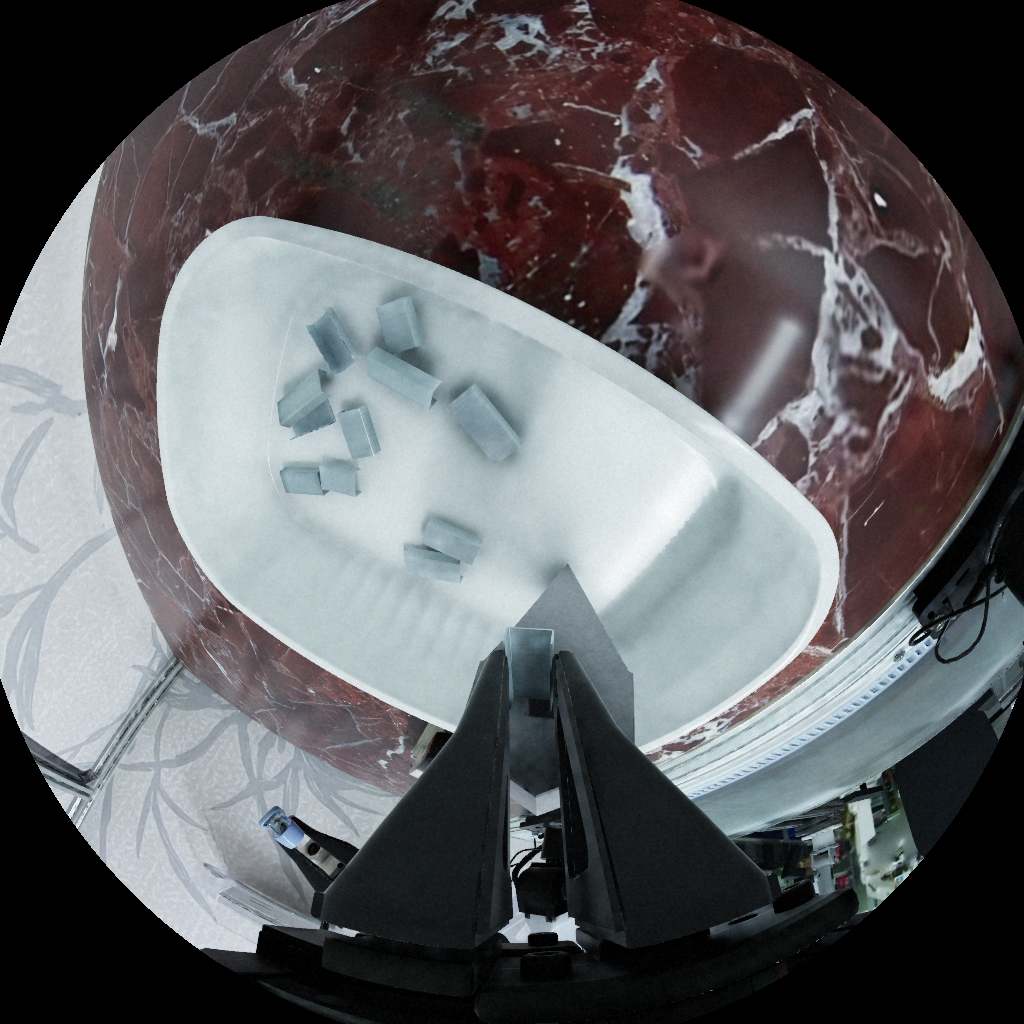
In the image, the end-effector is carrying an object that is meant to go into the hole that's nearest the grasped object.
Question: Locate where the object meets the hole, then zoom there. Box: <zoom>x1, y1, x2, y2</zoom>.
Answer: <zoom>440, 590, 610, 760</zoom>
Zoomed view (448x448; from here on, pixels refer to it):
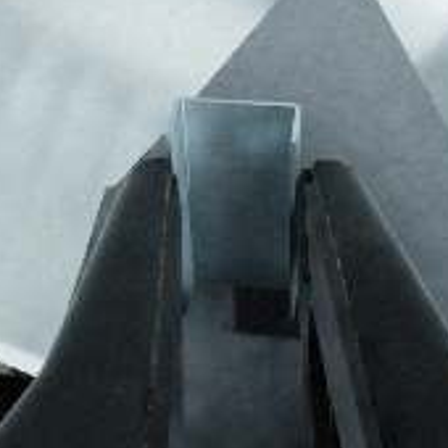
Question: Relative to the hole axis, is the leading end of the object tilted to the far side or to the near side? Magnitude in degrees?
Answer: Near side, 10°
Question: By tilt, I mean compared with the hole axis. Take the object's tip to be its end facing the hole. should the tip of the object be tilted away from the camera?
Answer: yes
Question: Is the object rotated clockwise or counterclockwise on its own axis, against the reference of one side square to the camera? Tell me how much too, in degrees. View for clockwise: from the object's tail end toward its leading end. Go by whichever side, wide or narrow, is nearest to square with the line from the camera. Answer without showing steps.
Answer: Clockwise, 9°
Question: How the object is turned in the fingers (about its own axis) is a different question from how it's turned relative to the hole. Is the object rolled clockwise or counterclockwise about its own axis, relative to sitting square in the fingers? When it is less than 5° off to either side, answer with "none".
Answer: Clockwise
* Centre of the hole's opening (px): (291, 306)
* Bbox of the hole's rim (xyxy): [220, 270, 359, 343]
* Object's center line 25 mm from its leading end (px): (235, 151)
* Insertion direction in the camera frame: [0.06, 0.86, 0.51]
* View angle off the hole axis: 29°
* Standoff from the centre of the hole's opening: 2.1 mm
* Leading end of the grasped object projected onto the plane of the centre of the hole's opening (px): (241, 310)
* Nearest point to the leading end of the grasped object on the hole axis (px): (291, 298)
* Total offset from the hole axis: 6.0 mm
